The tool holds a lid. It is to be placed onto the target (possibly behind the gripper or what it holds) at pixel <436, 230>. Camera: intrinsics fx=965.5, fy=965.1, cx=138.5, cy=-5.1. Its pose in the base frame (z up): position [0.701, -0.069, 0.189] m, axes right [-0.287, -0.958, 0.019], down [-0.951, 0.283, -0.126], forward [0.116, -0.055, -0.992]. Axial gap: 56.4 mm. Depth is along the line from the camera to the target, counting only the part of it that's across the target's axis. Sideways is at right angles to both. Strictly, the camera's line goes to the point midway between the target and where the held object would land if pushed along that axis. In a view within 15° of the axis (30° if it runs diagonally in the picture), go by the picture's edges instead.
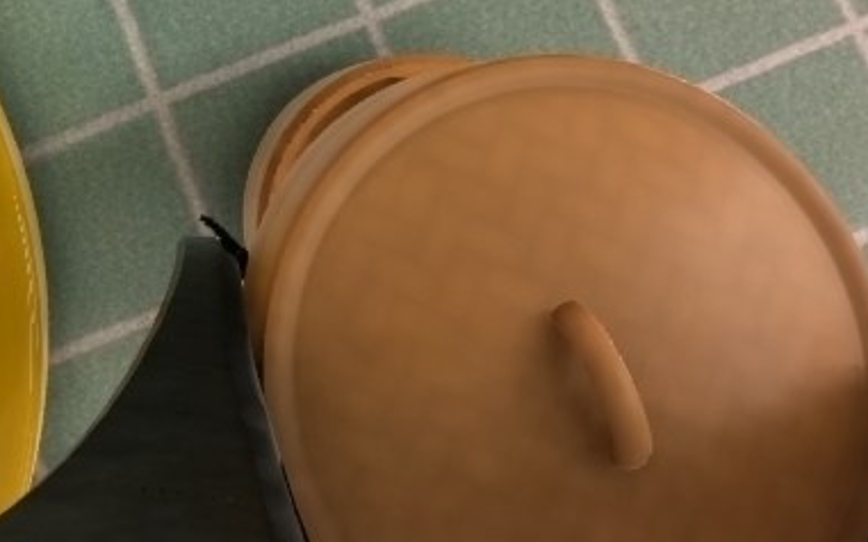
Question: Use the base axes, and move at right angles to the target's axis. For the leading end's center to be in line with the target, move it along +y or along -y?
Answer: -y
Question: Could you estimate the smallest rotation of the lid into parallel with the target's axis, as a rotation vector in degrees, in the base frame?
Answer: [1, 0, 0]
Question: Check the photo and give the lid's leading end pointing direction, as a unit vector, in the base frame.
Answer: [0.00, -0.01, -1.00]
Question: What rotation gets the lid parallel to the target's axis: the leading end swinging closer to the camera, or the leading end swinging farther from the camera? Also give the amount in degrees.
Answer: closer, 1°
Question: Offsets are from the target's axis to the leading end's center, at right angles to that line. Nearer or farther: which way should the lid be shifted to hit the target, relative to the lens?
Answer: Farther
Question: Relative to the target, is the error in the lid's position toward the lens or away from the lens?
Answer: Toward the lens
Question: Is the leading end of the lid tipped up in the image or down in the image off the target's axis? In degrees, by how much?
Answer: up, 1°
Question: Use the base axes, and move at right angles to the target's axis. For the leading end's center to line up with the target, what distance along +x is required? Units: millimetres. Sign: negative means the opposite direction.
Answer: 1.8
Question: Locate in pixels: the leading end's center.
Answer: (509, 332)
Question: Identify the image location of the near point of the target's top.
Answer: (280, 161)
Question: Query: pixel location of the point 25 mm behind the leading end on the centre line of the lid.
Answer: (618, 395)
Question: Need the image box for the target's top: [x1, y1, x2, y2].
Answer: [268, 62, 603, 405]
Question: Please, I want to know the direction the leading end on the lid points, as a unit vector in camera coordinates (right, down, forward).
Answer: [0.00, 0.12, 0.99]
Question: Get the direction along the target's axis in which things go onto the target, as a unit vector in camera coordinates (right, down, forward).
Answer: [-0.02, 0.13, 0.99]
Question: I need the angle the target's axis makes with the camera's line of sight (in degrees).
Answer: 19°
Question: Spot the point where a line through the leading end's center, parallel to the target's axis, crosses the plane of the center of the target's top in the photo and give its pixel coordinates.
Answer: (378, 260)
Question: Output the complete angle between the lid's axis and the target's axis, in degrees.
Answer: 1°
